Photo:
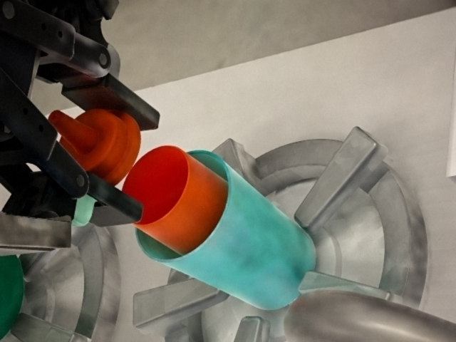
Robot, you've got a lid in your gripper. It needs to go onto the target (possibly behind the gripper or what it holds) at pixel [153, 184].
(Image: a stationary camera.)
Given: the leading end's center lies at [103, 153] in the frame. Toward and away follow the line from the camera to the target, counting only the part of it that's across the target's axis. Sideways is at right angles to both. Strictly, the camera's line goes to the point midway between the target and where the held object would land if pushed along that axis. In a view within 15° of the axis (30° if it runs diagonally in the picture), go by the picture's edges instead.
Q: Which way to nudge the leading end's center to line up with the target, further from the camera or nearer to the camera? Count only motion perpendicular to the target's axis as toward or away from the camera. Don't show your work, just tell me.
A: Nearer
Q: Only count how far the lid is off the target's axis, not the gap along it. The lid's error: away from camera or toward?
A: Away from the camera.
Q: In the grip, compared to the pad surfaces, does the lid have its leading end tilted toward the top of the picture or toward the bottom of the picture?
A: Down
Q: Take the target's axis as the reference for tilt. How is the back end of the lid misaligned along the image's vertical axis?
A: Tilted up
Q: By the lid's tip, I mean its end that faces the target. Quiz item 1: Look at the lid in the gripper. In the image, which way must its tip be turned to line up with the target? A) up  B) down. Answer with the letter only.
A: A
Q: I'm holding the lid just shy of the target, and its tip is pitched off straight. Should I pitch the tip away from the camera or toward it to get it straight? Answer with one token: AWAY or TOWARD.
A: TOWARD
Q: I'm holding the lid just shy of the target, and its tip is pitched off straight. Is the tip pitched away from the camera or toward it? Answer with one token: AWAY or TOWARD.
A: AWAY
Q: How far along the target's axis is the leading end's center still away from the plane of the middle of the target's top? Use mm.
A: 27.2 mm
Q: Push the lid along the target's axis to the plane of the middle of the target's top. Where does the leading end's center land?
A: [148, 183]
